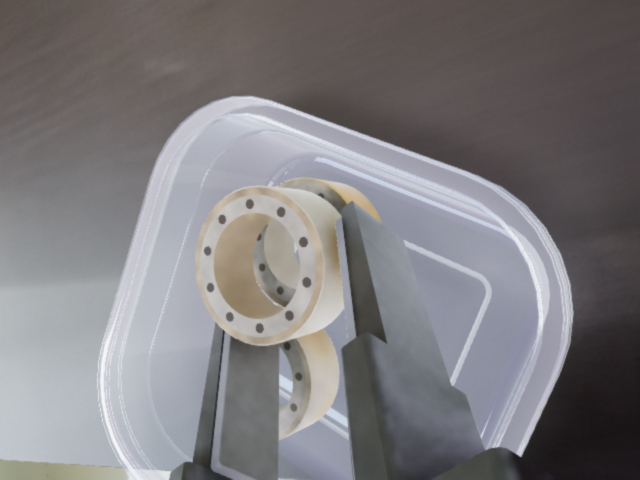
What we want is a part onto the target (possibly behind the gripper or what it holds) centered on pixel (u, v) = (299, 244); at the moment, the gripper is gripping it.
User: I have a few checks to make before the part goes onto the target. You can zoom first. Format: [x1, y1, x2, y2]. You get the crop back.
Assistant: [170, 100, 520, 450]
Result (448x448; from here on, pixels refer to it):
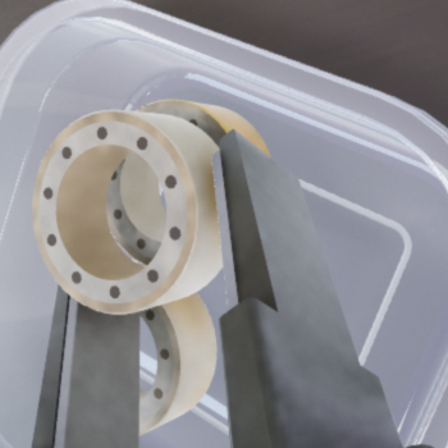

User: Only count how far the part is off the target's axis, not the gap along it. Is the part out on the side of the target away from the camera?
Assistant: No

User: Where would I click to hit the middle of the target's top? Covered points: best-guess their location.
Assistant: [166, 185]

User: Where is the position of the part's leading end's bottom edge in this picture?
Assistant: [161, 300]

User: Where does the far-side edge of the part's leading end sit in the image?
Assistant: [82, 209]

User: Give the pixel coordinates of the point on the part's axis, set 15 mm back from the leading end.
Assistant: [116, 211]

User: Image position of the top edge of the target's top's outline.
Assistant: [163, 98]

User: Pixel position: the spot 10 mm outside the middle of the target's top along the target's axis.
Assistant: [142, 185]

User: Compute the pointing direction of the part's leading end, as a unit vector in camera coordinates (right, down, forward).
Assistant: [0.50, -0.02, 0.87]

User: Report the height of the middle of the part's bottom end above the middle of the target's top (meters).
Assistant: 0.0128 m

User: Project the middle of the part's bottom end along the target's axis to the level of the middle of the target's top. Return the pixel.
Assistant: [186, 205]

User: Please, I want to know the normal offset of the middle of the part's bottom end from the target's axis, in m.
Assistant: 0.0073 m
